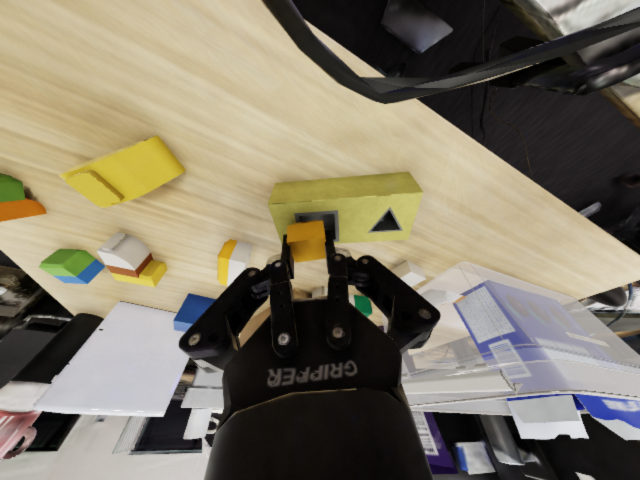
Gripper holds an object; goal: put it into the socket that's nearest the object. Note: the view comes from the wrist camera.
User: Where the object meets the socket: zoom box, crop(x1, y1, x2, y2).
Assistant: crop(260, 160, 360, 260)
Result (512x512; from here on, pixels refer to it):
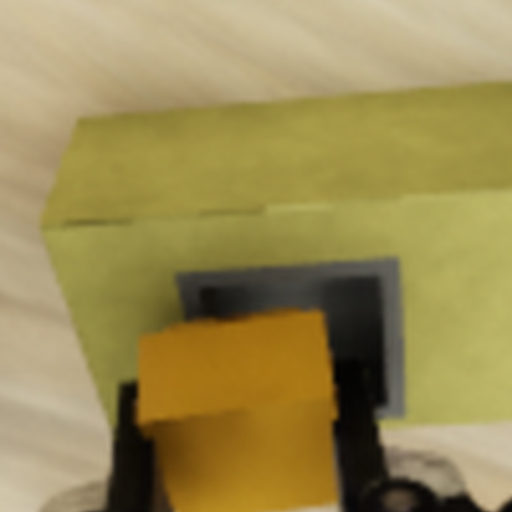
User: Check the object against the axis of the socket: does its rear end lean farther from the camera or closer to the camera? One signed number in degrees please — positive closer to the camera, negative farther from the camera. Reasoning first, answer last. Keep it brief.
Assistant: Leading end at (244,362)
20 mm back along its center line: (250,448)
If it were straight, that would be at (237,440)
The difference has a component of 7.8 px farther from the camera
At about 3.91 px/mm, that's 7.8 / 3.91 = 2.0 mm
Its rear end leans asin(2.0 / 20) = 6° that way, so its leading end points closer to the camera
Final answer: -6
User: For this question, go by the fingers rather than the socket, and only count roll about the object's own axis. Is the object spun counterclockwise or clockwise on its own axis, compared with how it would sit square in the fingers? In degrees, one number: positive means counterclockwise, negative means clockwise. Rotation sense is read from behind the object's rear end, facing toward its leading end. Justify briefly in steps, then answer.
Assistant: Across its leading end, its midline runs from (175,372) to (314,352)
Square in the fingers, that would run from (174,369) to (314,356)
So it's rolled about 4° counterclockwise
Final answer: +4
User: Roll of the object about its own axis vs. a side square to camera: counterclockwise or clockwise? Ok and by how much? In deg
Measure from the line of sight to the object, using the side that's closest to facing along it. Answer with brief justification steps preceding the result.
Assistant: Across its leading end, its midline runs from (175,372) to (314,352)
Square to the camera, that would run from (173,367) to (314,358)
So it's rolled about 7° counterclockwise
Final answer: 7° counterclockwise
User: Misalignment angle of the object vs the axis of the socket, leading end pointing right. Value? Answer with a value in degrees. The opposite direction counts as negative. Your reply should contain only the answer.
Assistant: -7
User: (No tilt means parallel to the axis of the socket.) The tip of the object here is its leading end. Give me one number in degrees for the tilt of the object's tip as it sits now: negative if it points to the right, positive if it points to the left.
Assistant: +7°
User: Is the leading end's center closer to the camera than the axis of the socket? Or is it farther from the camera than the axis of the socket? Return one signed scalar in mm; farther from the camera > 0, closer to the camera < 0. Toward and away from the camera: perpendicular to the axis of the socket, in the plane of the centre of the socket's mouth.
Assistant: +1.4
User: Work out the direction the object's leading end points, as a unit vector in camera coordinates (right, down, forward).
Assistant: [-0.09, -0.78, 0.62]
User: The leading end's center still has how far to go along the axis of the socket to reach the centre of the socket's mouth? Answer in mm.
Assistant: 2.9 mm
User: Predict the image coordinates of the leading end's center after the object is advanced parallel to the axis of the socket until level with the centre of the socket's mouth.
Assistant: (245,352)
